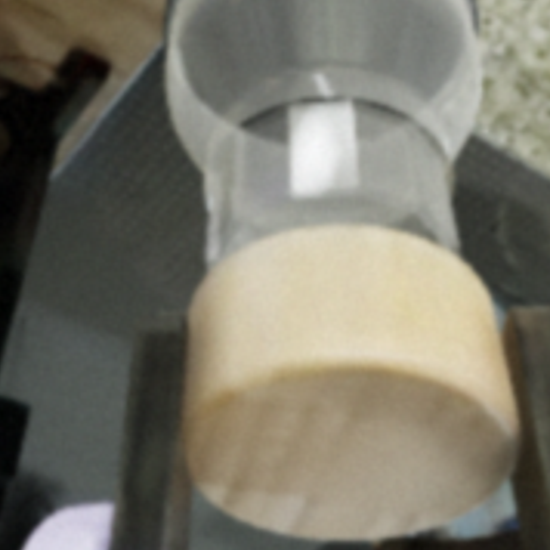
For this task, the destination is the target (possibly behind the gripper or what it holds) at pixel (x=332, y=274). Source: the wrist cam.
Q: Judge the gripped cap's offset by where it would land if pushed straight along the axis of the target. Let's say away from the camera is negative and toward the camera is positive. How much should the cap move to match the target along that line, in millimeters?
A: +2.6 mm

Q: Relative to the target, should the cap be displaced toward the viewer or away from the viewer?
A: Toward the viewer

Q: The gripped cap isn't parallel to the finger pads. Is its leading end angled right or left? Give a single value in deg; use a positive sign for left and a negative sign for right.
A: 0
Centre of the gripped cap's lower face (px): (338, 324)
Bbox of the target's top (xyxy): [207, 187, 460, 349]
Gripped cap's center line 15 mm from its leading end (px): (344, 410)
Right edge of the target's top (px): (462, 269)
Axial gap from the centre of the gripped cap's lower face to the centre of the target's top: 8.1 mm
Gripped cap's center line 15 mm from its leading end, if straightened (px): (343, 410)
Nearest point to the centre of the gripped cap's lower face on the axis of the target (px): (335, 315)
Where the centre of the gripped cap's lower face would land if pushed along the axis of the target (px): (336, 283)
